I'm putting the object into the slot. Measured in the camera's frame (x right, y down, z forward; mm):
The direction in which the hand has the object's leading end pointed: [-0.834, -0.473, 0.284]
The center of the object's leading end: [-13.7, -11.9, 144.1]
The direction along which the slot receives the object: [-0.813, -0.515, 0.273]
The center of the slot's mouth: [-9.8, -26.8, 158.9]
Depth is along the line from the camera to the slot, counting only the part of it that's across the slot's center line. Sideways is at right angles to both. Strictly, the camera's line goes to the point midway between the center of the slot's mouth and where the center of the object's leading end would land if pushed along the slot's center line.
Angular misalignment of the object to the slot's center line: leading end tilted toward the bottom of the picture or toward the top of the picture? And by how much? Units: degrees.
3 degrees down

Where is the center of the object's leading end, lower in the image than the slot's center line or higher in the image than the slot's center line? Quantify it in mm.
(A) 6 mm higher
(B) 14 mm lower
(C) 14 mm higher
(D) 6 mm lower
B

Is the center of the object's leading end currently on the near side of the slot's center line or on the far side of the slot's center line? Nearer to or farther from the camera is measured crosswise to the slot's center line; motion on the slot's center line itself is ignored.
near side
